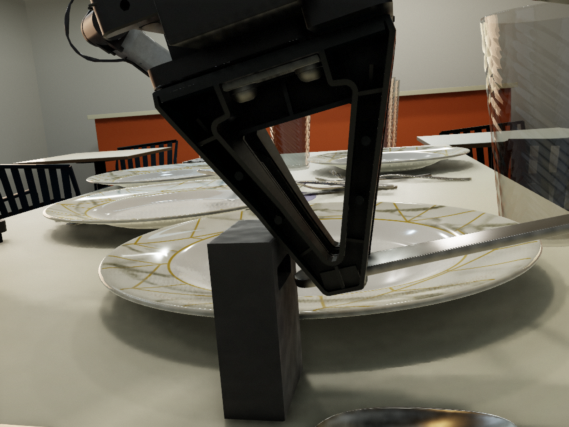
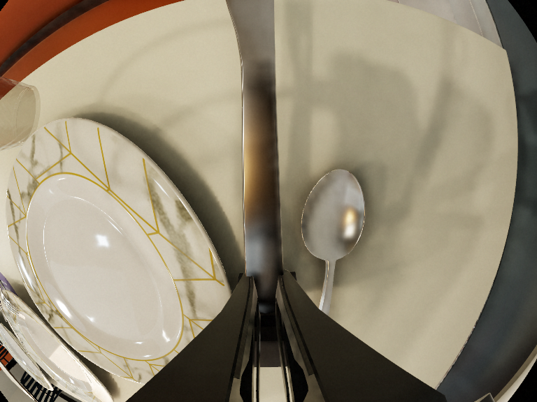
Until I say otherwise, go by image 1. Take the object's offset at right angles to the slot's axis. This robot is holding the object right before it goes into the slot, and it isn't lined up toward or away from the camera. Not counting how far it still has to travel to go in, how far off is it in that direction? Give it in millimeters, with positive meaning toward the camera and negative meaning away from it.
-2.9 mm

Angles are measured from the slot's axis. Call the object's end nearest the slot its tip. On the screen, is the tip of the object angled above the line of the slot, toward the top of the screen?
No

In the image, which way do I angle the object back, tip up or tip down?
Tip up

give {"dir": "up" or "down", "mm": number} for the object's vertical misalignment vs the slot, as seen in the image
{"dir": "down", "mm": 3.1}

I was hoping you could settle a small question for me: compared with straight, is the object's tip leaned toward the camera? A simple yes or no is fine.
No

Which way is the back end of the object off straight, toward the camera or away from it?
Toward the camera, by 4°.

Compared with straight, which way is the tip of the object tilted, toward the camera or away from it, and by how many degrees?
Away from the camera, 4°
